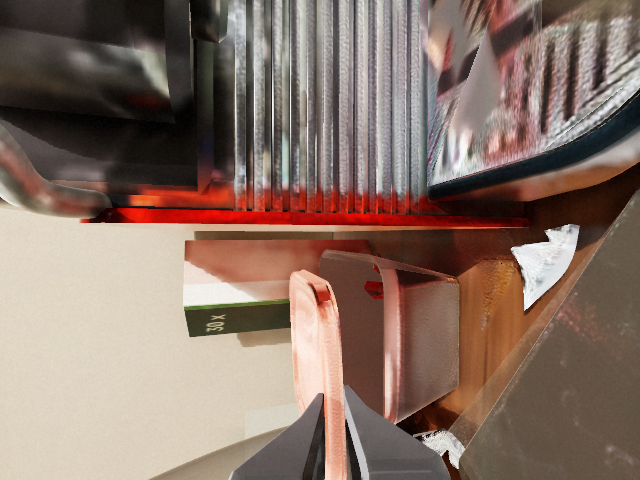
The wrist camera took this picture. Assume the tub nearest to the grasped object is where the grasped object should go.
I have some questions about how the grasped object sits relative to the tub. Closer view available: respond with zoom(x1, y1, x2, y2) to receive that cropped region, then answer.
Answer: zoom(170, 120, 530, 480)
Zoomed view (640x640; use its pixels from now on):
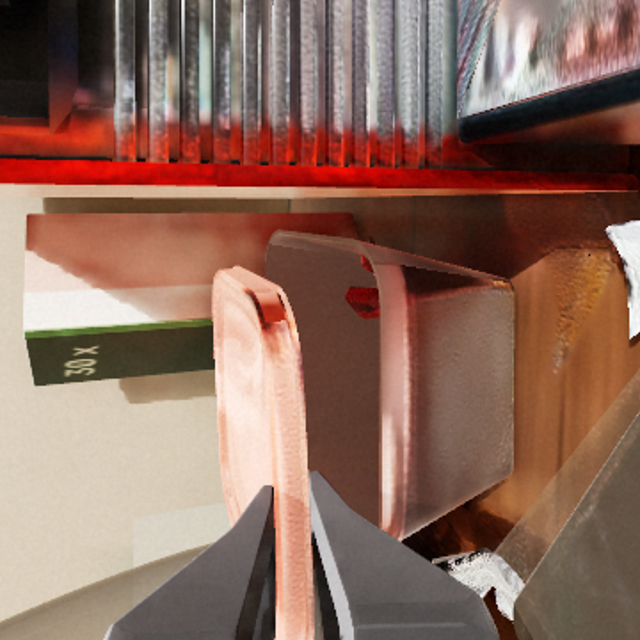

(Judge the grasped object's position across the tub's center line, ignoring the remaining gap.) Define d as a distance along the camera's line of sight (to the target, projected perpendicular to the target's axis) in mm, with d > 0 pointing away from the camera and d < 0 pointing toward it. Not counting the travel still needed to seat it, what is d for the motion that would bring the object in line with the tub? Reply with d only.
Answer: -7.3

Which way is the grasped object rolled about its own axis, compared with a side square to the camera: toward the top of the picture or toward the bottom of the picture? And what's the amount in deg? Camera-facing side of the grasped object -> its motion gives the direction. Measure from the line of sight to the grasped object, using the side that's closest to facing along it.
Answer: down, 21°

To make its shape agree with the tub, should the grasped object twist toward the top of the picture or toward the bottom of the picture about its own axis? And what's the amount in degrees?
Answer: down, 1°

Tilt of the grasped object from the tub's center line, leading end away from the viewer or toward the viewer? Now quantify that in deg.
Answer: toward, 7°

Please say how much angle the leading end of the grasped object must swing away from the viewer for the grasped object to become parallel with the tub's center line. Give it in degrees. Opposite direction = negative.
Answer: 7
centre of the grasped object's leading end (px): (262, 422)
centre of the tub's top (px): (309, 368)
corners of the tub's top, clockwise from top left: (263, 227), (383, 240), (382, 591), (263, 447)
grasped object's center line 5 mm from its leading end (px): (248, 424)
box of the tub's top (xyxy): [263, 227, 383, 591]
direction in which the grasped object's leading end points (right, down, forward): [0.97, -0.05, 0.23]
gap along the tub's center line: 17.5 mm
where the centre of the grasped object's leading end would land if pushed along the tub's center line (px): (308, 416)
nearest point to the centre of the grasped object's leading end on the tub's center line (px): (264, 373)
